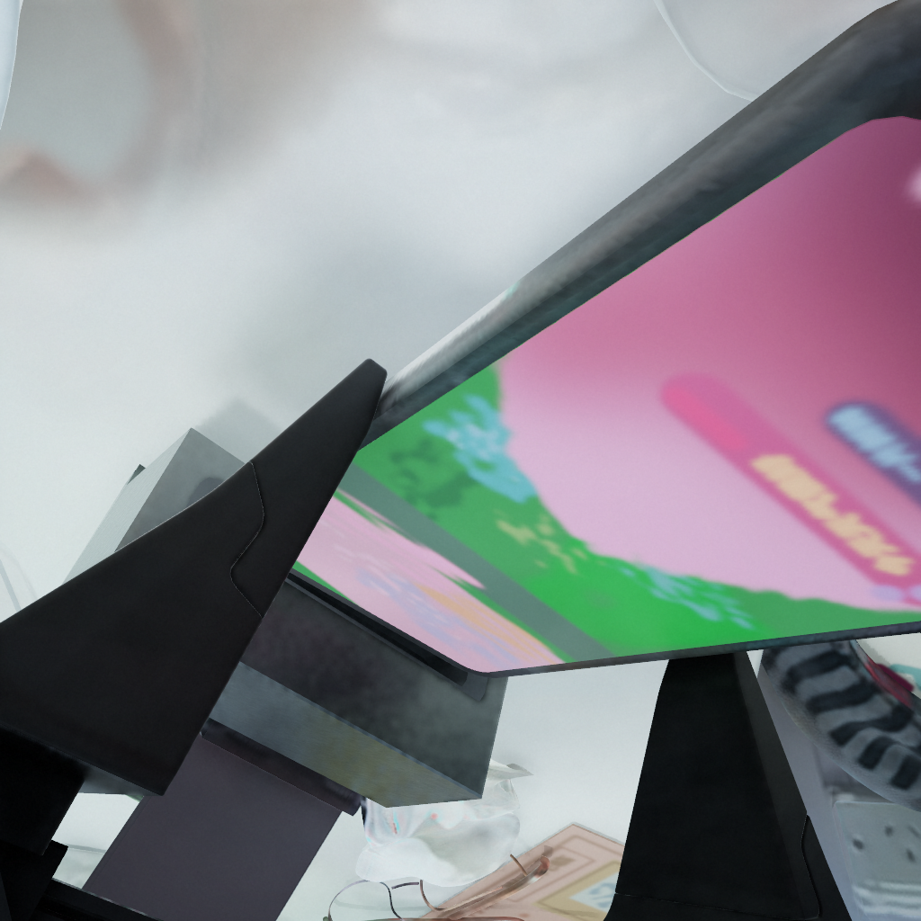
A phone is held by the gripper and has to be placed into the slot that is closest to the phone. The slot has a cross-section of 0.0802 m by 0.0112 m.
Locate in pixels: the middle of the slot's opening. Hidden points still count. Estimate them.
(354, 595)

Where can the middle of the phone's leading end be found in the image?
(362, 593)

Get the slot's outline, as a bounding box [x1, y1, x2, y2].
[209, 491, 473, 688]

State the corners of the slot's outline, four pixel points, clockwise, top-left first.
(229, 491), (473, 650), (464, 688), (209, 529)

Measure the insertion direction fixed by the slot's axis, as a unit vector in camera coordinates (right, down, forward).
[-0.65, 0.35, 0.68]

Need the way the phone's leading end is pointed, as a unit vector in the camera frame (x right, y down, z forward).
[-0.54, 0.28, 0.79]

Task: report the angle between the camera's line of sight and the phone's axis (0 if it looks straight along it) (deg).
27.4°

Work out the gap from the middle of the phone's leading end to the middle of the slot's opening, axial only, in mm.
4 mm

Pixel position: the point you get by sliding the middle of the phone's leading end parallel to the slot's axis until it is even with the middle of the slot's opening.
(353, 597)

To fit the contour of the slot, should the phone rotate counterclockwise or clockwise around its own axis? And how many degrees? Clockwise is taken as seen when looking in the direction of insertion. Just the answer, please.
Clockwise, 0.3°

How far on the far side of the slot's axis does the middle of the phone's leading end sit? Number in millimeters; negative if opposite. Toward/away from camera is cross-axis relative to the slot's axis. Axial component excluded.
0

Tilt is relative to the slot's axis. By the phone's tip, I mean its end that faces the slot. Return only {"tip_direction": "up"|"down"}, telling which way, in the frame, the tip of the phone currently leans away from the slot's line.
{"tip_direction": "up"}

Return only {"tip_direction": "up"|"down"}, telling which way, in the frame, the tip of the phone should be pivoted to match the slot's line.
{"tip_direction": "down"}

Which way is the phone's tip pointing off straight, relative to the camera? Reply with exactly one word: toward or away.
away

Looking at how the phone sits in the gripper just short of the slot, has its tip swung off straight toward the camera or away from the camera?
Its tip has swung 9.8° away from the camera.
